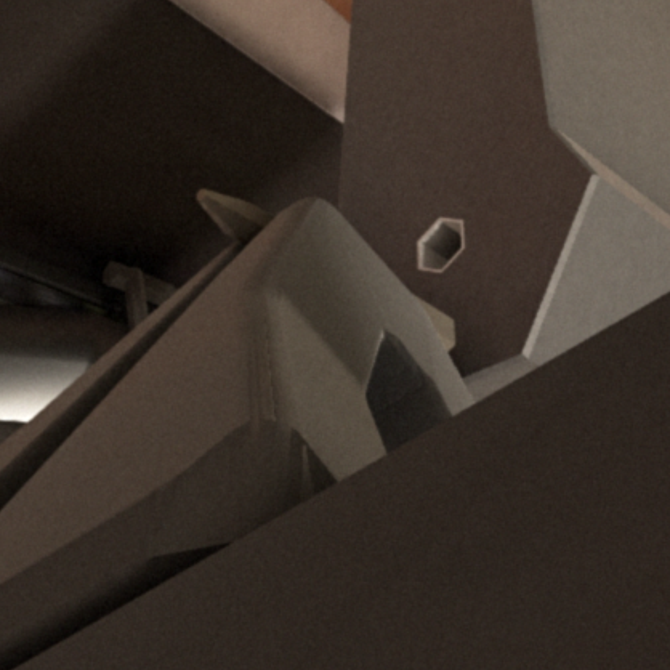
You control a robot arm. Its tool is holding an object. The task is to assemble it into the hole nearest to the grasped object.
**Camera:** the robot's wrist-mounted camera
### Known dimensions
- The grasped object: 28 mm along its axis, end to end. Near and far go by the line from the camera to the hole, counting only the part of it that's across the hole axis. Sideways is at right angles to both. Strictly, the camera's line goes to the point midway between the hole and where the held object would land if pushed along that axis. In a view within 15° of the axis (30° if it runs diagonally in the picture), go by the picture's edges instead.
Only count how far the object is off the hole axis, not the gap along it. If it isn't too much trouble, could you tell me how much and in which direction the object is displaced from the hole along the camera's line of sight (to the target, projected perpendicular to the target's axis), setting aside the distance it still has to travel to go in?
9 mm toward the camera

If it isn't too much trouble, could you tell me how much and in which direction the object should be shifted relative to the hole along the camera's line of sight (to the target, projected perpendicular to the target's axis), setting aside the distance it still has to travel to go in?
9 mm away from the camera

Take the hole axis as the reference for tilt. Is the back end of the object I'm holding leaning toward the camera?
Yes.

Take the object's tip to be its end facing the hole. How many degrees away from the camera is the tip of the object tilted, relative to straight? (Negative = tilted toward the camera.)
3°

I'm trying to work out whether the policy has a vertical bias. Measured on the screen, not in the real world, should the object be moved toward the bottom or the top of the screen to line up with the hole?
Top

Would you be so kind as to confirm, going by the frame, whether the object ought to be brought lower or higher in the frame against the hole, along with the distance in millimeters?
Higher, 7 mm
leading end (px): (435, 339)
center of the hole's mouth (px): (440, 244)
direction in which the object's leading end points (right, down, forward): [0.60, 0.42, 0.68]
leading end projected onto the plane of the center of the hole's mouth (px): (458, 354)
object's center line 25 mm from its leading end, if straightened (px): (219, 208)
